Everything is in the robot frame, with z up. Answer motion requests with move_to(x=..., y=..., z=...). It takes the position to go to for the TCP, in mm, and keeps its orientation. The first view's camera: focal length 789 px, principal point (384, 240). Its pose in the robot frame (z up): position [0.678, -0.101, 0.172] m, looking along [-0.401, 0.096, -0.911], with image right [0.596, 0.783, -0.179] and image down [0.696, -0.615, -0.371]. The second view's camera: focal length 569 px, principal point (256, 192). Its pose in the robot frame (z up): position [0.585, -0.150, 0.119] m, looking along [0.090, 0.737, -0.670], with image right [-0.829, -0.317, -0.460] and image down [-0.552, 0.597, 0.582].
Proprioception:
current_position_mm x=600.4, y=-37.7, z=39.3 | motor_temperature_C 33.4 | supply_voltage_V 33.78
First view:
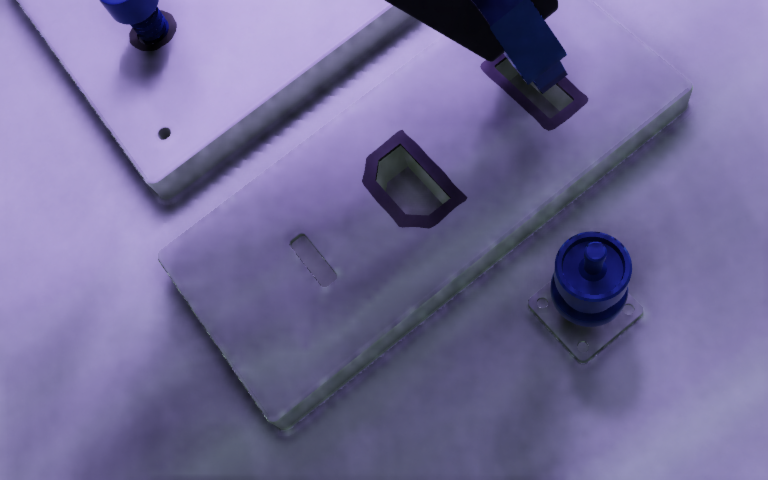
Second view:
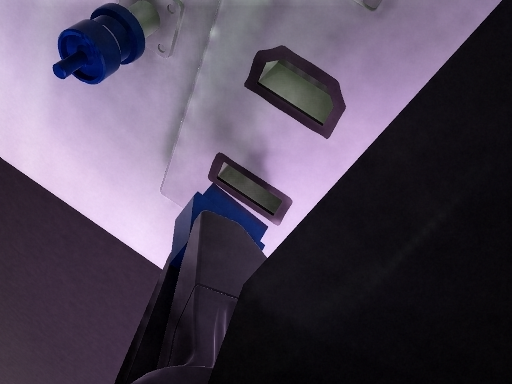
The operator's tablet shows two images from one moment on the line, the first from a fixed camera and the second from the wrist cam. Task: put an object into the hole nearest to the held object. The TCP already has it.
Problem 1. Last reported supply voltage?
33.78 V
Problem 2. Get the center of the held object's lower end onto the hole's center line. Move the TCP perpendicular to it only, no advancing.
move_to(x=601.3, y=-38.0, z=39.3)
